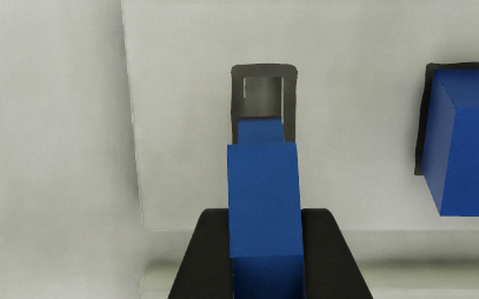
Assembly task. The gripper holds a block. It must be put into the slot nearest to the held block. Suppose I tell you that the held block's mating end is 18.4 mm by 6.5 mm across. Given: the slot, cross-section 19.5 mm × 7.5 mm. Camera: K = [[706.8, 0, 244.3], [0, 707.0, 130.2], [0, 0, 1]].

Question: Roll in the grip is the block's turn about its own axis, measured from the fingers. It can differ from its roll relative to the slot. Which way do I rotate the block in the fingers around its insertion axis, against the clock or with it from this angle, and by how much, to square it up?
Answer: With the clock, 2°
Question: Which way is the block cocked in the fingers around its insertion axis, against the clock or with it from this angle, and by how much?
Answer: Against the clock, 2°
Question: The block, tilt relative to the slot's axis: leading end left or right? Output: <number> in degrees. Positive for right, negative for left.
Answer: -1
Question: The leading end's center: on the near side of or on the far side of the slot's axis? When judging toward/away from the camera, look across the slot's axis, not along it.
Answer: Near side
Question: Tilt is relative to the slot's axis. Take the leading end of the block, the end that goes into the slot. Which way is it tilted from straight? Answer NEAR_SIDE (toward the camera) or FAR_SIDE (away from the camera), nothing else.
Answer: NEAR_SIDE
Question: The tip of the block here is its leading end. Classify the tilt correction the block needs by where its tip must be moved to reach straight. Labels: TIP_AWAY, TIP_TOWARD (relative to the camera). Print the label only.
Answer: TIP_AWAY
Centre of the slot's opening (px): (263, 123)
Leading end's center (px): (261, 166)
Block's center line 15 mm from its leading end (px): (264, 228)
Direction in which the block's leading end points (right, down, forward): [-0.01, -0.52, 0.85]
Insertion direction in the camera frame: [0.02, -0.47, 0.88]
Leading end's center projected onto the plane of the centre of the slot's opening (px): (260, 100)
